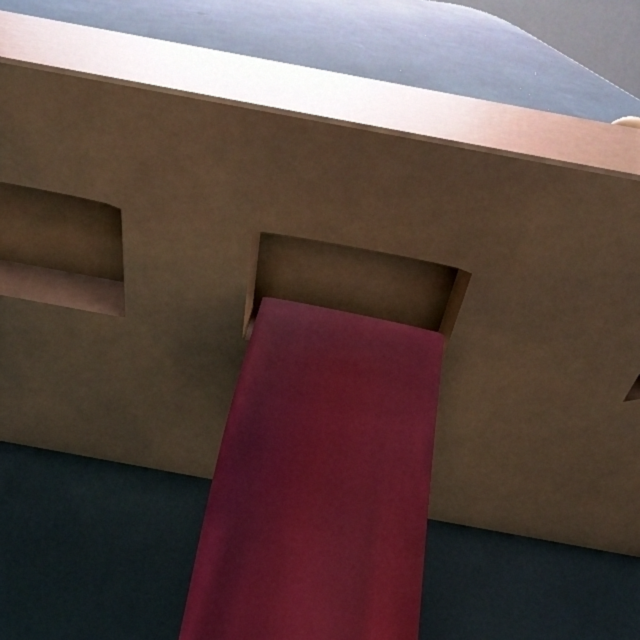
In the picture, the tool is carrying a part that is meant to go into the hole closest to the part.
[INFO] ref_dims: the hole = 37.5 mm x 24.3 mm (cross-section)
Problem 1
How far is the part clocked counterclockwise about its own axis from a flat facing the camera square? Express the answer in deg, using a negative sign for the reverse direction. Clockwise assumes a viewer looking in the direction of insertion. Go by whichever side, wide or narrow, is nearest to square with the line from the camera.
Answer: -4.5
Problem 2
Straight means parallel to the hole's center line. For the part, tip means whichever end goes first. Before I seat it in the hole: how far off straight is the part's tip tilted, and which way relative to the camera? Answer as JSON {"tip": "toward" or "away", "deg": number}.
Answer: {"tip": "toward", "deg": 4.0}
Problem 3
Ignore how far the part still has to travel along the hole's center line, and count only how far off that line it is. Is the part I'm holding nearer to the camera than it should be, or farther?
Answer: It's farther than it should be.
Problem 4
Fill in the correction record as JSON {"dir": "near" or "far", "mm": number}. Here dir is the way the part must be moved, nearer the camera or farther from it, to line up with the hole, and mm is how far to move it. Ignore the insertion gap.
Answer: {"dir": "near", "mm": 8.7}
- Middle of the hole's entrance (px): [350, 306]
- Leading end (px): [344, 351]
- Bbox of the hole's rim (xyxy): [241, 228, 474, 374]
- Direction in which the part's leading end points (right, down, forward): [0.12, -0.65, 0.75]
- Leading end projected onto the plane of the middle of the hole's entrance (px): [345, 343]
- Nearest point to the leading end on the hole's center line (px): [350, 313]
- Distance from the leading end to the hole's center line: 8.7 mm
